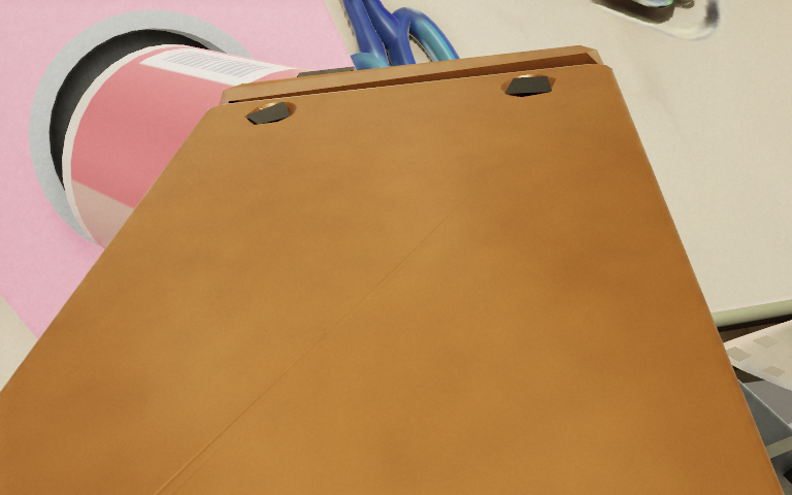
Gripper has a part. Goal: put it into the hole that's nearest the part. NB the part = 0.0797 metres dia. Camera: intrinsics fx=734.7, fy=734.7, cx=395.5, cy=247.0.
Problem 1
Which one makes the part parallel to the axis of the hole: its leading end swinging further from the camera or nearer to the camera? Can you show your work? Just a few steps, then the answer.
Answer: Leading end at (173, 159)
10 mm back along its center line: (189, 165)
If it were straight, that would be at (181, 163)
The difference has a component of 8.8 px further from the camera
At about 2.88 px/mm, that's 8.8 / 2.88 = 3.1 mm
Its rear end leans asin(3.1 / 10) = 18° that way, so its leading end points nearer to the camera
=> Further
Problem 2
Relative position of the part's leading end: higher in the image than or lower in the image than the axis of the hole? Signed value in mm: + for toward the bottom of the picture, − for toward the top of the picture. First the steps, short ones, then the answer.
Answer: Leading end at (173, 159), hole at (167, 140)
Gap along the axis ≈ 17.1 mm
Pushed straight in, it lands at (161, 154)
Its miss has a component of 15.4 px toward the bottom of the picture
Scale that way ≈ 2.66 px/mm
Offset = 15.4 / 2.66 = 5.8 mm
=> +5.8
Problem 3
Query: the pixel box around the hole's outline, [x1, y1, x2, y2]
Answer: [50, 28, 268, 244]
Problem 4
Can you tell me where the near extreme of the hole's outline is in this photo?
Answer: (55, 97)
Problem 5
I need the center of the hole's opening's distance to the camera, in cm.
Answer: 29.2 cm
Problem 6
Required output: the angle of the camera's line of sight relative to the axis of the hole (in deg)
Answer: 15°
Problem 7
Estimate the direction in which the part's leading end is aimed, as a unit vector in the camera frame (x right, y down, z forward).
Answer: [-0.74, -0.28, 0.62]
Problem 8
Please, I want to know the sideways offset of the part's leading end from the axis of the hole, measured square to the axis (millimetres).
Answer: 5.8 mm
